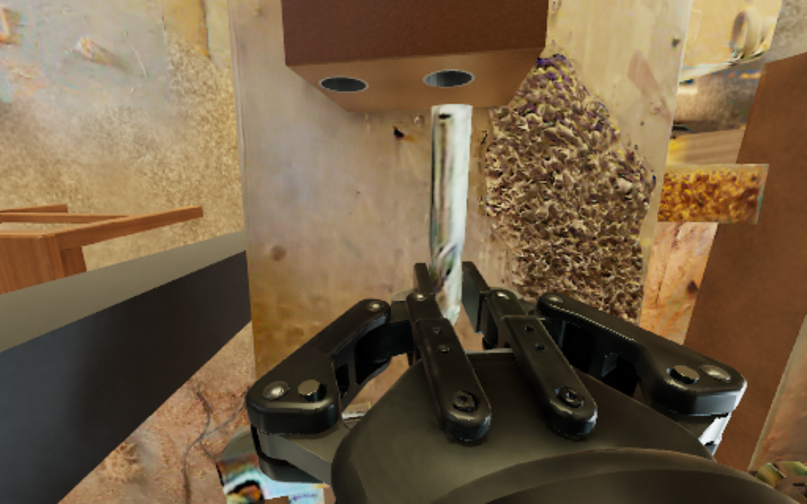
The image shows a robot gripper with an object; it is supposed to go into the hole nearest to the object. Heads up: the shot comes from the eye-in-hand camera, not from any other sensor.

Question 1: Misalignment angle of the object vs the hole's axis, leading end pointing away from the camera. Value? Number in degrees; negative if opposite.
-6
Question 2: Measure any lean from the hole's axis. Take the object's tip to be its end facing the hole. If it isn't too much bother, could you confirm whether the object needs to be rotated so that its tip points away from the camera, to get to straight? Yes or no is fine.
Yes
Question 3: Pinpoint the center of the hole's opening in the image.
(448, 79)
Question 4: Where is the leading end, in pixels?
(451, 107)
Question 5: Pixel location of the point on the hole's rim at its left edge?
(425, 80)
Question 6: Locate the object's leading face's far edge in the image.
(451, 109)
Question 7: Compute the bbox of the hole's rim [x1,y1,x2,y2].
[425, 71, 471, 86]
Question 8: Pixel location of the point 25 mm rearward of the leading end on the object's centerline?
(449, 165)
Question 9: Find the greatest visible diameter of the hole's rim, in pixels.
47 px
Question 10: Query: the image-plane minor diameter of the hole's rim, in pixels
16 px
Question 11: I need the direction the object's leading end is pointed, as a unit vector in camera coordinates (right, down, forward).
[0.00, -0.96, -0.30]
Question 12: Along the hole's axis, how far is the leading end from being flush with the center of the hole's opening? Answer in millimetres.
11.3 mm
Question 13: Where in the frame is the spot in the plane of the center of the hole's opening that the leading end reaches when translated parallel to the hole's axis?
(452, 79)
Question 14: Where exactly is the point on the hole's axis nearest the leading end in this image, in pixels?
(447, 106)
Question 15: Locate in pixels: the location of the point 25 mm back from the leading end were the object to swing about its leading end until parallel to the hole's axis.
(450, 164)
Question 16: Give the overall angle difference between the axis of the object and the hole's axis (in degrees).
6°
